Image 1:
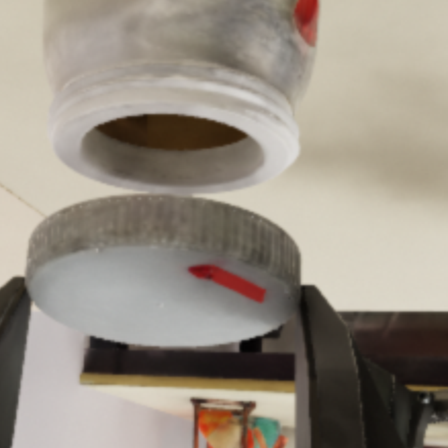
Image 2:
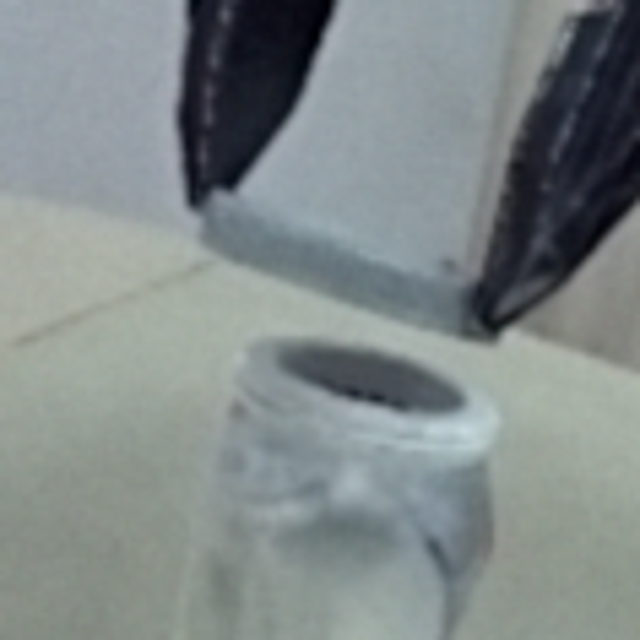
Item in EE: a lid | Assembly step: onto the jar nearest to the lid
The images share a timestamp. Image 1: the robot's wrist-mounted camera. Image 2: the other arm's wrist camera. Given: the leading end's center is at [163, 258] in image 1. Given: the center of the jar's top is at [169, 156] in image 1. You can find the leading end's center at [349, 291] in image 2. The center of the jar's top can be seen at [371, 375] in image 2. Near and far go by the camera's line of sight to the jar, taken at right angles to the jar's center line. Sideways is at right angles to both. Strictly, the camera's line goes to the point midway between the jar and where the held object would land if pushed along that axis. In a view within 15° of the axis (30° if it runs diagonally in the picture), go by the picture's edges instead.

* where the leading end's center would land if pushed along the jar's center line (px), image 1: [168, 178]
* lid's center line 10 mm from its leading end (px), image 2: [366, 234]
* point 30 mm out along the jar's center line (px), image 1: [158, 319]
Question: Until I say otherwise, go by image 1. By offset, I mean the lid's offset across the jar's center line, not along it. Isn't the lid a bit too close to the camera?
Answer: No
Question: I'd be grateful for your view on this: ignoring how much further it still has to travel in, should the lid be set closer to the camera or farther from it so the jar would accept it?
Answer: closer
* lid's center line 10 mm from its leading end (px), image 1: [160, 307]
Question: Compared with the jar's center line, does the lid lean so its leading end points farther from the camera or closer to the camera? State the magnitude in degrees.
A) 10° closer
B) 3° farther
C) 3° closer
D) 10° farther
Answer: D
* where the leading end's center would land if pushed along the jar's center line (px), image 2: [332, 381]
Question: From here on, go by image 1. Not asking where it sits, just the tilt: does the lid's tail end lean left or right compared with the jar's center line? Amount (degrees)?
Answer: 0°
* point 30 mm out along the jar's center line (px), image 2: [403, 211]
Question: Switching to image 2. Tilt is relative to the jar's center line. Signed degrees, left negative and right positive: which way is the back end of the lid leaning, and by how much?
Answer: +6°
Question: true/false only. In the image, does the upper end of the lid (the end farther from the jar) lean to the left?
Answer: false
